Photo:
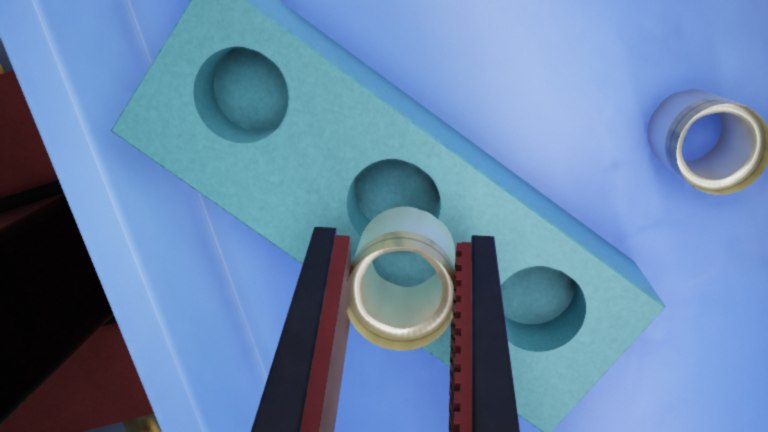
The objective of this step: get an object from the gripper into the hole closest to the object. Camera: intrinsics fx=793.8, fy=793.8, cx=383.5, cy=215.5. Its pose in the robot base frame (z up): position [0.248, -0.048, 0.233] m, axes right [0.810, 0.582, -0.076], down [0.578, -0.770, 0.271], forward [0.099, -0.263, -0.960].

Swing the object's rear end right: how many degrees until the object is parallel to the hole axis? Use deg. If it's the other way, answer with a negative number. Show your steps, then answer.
Leading end at (406, 252)
30 mm back along its center line: (399, 299)
If it were straight, that would be at (399, 298)
The difference has a component of 0.7 px right
At about 4.86 px/mm, that's 0.7 / 4.86 = 0.1 mm
Its rear end leans asin(0.1 / 30) = 0° that way
Answer: 0

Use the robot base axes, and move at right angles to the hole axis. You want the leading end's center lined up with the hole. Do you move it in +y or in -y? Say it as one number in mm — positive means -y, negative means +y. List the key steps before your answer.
Move right ≈ -5.5 mm, along [0.90, 0.43, 0.00]
Move away from the camera ≈ -7.8 mm, along [0.43, -0.90, 0.00]
y: -5.5 × 0.43 + -7.8 × -0.9 = 4.7 mm
Answer: -4.7

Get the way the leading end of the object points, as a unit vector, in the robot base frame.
[-0.01, 0.01, -1.00]

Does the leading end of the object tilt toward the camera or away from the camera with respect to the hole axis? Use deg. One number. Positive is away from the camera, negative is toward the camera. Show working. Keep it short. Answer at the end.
If it were straight, the object would be seen about 19° from end-on
It's seen about 19° from end-on
Its rear end leans 19 - 19 = 0°
Answer: 0

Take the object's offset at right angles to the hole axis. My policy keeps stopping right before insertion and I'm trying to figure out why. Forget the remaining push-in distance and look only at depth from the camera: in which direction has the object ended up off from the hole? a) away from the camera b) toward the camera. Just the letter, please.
a

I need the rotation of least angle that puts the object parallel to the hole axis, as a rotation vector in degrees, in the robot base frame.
[0, -1, 0]

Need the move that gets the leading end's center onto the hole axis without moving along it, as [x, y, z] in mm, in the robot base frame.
[-8.3, 4.8, 0.0]

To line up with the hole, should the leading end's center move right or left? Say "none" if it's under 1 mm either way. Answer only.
Left

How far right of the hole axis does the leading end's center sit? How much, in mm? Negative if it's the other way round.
5.5

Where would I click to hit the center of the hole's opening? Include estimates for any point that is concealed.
(393, 205)

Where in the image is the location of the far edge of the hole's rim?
(384, 249)

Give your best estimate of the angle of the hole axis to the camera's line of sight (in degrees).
15 degrees

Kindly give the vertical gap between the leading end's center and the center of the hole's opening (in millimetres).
11.4 mm

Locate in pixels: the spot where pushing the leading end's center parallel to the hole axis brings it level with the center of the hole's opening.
(408, 238)
